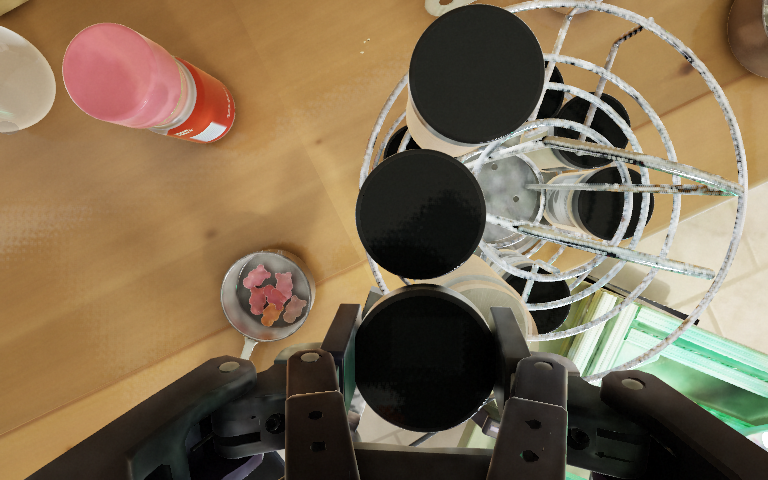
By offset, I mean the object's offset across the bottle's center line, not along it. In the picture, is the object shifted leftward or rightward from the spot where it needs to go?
It's shifted leftward.
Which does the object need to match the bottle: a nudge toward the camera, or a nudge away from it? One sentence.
It needs a nudge away from the camera.
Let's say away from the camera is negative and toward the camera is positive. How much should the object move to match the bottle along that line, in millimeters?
-7.5 mm
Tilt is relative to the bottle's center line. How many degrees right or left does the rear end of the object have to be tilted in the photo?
3° right.
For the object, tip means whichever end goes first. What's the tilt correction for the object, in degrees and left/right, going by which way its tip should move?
3° left
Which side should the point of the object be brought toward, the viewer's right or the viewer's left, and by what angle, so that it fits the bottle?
The viewer's left, 3°
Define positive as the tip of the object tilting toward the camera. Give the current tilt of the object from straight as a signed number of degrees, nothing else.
-3
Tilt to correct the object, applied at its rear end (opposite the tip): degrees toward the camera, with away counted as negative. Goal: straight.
-3°
